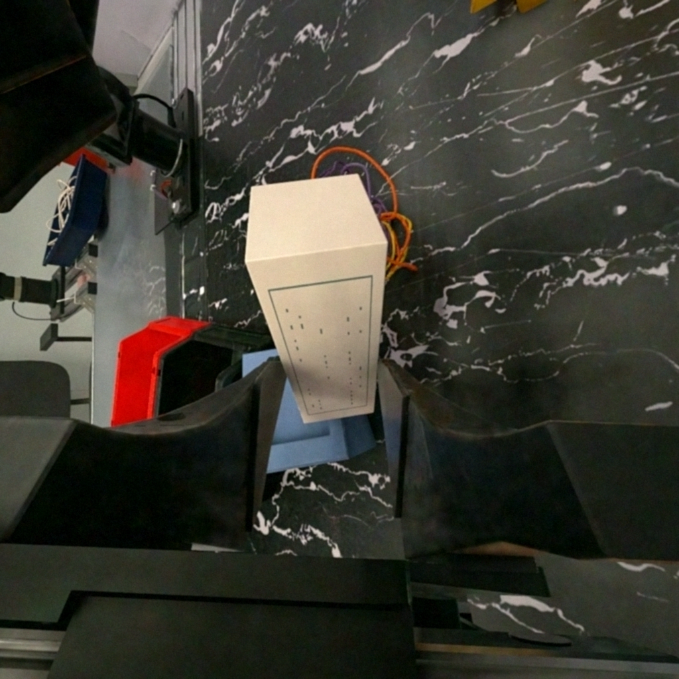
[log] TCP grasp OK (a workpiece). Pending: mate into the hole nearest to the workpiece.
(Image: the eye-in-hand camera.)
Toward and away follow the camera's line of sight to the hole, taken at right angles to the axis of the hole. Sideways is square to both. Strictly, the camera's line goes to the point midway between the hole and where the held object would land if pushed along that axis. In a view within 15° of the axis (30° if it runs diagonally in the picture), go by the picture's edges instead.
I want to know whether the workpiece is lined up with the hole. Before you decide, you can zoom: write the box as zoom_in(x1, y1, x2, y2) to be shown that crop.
zoom_in(160, 150, 490, 480)
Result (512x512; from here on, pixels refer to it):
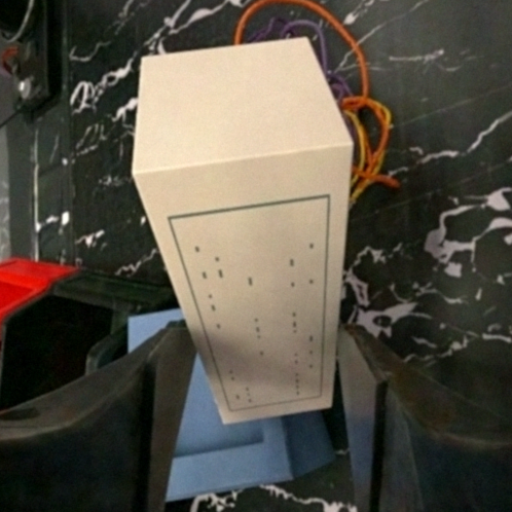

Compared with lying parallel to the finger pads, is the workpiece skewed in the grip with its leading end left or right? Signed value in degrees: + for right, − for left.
1

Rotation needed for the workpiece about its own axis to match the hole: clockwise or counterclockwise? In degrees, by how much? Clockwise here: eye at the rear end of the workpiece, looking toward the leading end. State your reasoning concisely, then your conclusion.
Across its leading end, its midline runs from x=219, y=370 to x=319, y=354
Matched to the hole, that would run from x=219, y=370 to x=319, y=355
So it's rolled about 0°
So: 0°

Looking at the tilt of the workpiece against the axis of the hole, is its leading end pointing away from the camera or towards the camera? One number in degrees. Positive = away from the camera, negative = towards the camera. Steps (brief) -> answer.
Leading end at x=269, y=362
50 mm back along its center line: x=259, y=290
If it were straight, that would be at x=255, y=315
The difference has a component of 20.6 px away from the camera
At about 2.6 px/mm, that's 20.6 / 2.6 = 7.9 mm
Its rear end leans asin(7.9 / 50) = 9° that way, so its leading end points towards the camera
So: -9

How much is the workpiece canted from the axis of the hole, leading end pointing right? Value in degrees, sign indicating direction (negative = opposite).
-7

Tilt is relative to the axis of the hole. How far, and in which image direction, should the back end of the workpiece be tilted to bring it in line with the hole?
7° to the left
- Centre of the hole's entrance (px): x=206, y=392
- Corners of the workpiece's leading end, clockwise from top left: x=215, y=323, x=308, y=309, x=331, y=407, x=223, y=424
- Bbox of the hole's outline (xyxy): [154, 331, 264, 461]
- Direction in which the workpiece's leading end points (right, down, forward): [0.05, 0.62, 0.78]
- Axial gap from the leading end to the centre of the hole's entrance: 14.1 mm
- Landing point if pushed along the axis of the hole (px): x=272, y=372
